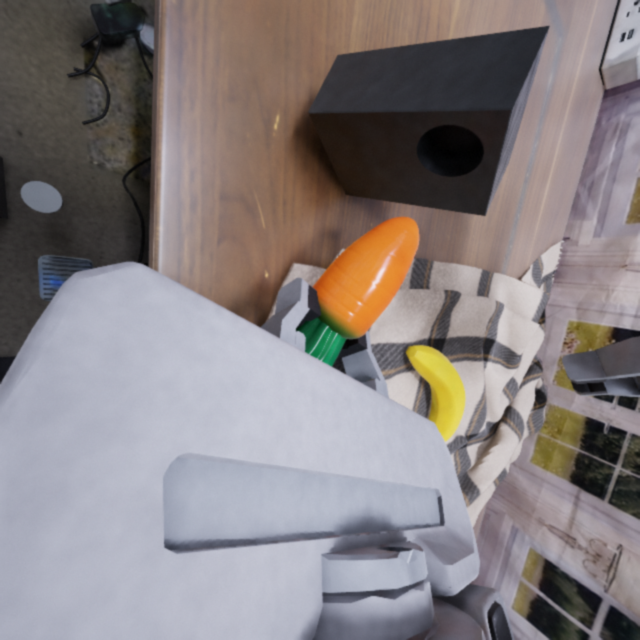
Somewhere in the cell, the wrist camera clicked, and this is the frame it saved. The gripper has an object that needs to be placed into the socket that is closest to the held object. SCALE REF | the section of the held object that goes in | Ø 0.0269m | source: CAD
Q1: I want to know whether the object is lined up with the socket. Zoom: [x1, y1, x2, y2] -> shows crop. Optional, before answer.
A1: [240, 50, 590, 400]
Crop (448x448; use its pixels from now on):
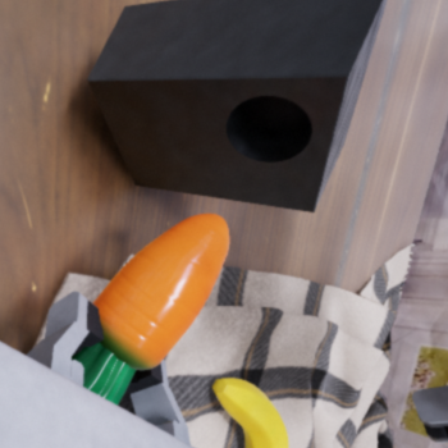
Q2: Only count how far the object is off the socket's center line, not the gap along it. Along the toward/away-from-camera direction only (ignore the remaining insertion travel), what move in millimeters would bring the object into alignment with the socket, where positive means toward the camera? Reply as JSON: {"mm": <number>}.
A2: {"mm": 15}
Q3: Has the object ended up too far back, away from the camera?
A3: Yes
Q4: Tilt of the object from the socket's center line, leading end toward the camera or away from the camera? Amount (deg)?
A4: Toward, 9 degrees
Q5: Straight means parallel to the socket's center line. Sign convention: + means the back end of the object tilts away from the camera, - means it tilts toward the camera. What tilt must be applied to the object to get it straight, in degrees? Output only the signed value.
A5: -9
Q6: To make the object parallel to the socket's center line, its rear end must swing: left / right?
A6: Right
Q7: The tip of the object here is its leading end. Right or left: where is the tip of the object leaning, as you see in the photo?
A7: right
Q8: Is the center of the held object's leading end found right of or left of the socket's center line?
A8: Left
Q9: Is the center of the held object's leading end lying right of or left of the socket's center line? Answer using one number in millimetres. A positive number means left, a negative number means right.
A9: 2
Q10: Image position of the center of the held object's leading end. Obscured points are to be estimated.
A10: (221, 218)
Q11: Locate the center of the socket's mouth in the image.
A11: (266, 132)
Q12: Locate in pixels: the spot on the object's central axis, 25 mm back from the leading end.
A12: (181, 265)
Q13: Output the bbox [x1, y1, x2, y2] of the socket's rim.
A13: [226, 95, 311, 162]
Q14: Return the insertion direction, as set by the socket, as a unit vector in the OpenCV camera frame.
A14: [0.43, -0.90, 0.08]
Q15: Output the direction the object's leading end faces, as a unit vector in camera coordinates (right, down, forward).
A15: [0.63, -0.77, -0.12]
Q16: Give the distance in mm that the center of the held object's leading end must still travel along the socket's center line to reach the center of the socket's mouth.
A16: 30 mm
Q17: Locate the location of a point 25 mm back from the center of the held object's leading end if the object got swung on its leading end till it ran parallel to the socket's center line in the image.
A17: (196, 270)
